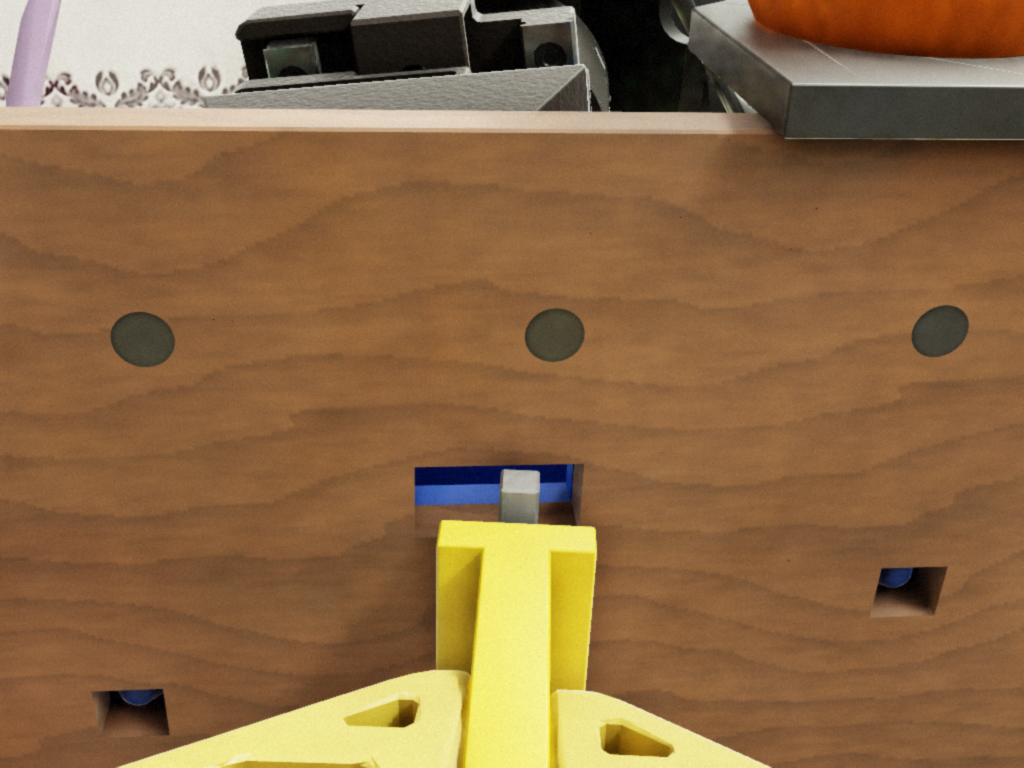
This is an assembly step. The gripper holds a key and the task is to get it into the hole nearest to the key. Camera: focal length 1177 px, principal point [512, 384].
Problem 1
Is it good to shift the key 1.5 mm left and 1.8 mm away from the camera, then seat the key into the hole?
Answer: Not yet. That move goes the wrong way. Swing the key's back end 7° right, pivoting on its leading end. Shift the key 1.5 mm left and 1.8 mm towards the camera. Then push it straight in.
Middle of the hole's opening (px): [498, 500]
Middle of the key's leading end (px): [517, 531]
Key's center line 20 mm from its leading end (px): [511, 662]
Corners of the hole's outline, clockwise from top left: [415, 468], [583, 464], [578, 531], [415, 536]
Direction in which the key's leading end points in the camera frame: [0.03, -0.49, 0.87]
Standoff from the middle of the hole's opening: 3.6 mm
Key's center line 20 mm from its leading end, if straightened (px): [539, 664]
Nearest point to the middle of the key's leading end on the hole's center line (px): [501, 520]
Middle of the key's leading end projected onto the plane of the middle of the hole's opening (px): [514, 512]
